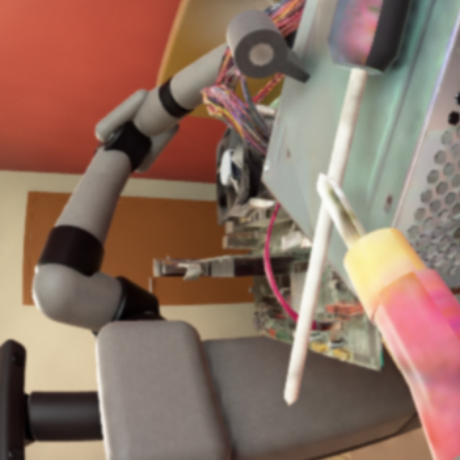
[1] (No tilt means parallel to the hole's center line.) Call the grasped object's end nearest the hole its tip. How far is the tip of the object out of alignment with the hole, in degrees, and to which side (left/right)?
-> 2 degrees, left
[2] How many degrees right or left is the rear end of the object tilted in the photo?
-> 2° right.
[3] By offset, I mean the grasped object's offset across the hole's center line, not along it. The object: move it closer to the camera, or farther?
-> Closer
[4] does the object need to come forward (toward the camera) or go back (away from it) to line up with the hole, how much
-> forward, 6 mm
